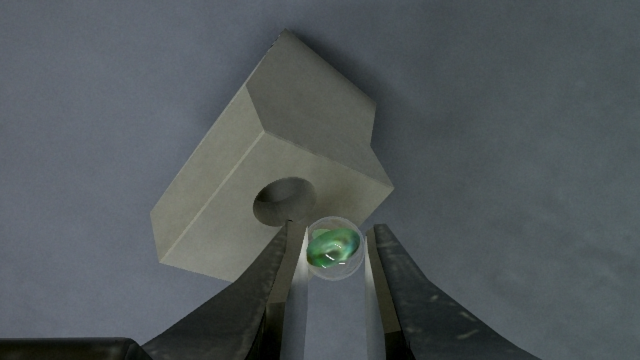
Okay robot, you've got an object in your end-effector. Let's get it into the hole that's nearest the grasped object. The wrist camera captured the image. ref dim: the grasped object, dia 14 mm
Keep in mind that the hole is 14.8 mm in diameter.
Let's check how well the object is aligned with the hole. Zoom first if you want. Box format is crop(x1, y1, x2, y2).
crop(210, 100, 420, 310)
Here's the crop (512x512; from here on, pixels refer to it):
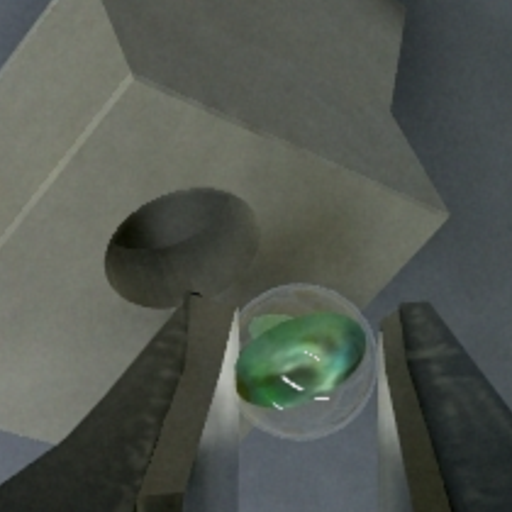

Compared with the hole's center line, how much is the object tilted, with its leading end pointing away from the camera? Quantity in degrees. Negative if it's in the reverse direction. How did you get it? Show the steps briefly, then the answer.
If it were straight, the object would be seen about 49° from end-on
It's seen about 53° from end-on
Its back end leans 53 - 49 = 4° farther from the camera, so its leading end points closer to the camera
Answer: -4

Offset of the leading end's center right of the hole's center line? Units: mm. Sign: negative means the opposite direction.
5.9

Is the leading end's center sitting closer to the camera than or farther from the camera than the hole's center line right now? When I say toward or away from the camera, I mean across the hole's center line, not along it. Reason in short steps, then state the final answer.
Leading end at [275, 305], hole at [183, 250]
Gap along the axis ≈ 4.6 mm
Pushed straight in, it lands at [260, 271]
Its miss has a component of 49.7 px farther from the camera
Scale that way ≈ 7.34 px/mm
Offset = 49.7 / 7.34 = 6.8 mm
Answer: Farther

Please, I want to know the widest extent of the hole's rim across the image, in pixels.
162 px

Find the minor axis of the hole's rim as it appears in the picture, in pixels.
112 px

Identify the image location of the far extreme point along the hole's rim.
[205, 300]

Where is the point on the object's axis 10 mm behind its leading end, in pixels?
[311, 387]

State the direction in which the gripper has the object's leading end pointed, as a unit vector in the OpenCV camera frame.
[-0.32, -0.69, 0.66]

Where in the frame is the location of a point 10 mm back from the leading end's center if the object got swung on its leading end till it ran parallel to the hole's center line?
[310, 383]

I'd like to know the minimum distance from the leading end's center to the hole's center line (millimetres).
9.0 mm
